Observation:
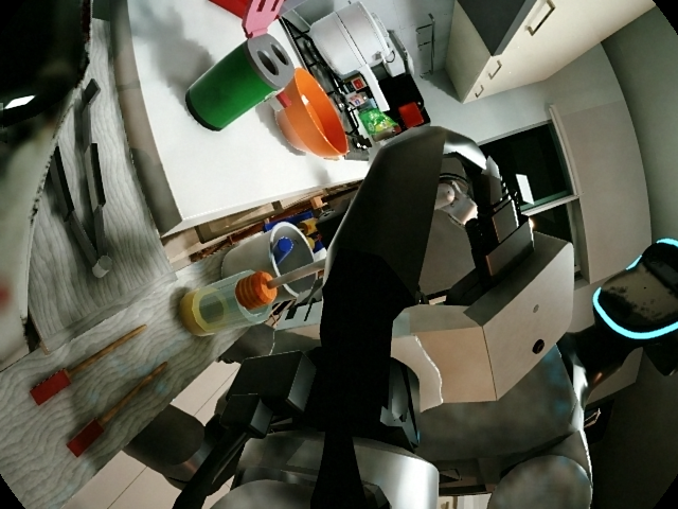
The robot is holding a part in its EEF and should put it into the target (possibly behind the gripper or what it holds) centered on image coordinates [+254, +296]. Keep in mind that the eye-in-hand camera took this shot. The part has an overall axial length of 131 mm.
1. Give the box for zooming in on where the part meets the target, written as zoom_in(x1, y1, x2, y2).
zoom_in(160, 220, 320, 380)
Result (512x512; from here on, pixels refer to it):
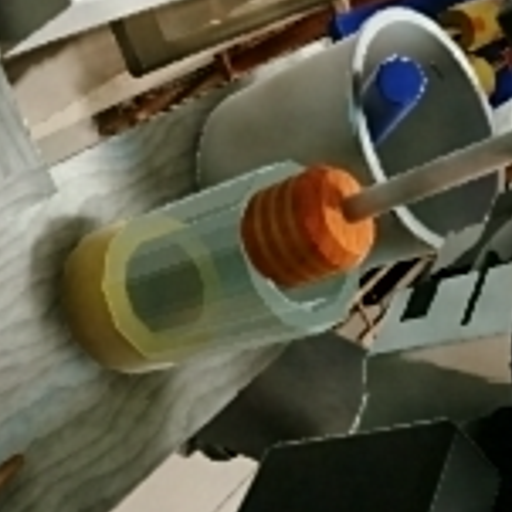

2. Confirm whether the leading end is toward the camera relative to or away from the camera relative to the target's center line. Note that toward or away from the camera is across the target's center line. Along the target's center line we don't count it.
toward

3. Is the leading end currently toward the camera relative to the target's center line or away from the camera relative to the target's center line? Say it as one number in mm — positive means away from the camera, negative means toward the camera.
-14

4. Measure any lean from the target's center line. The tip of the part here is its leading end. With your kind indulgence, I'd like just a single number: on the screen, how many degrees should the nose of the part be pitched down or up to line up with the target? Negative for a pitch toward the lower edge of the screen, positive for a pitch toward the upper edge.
+3.1°

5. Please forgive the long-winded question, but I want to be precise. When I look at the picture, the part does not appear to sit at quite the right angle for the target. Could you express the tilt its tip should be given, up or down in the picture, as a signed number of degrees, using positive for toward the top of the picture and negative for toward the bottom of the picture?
+3.1°

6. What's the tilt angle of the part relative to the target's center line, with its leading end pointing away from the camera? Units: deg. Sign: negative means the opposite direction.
-6.6
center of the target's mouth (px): (303, 245)
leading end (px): (268, 242)
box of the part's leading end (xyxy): [237, 199, 297, 286]
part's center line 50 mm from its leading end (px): (431, 178)
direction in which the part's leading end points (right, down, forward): [-0.89, 0.36, 0.28]
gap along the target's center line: 2 mm
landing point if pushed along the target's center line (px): (264, 243)
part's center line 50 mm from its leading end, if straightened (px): (423, 192)
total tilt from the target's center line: 7.3°
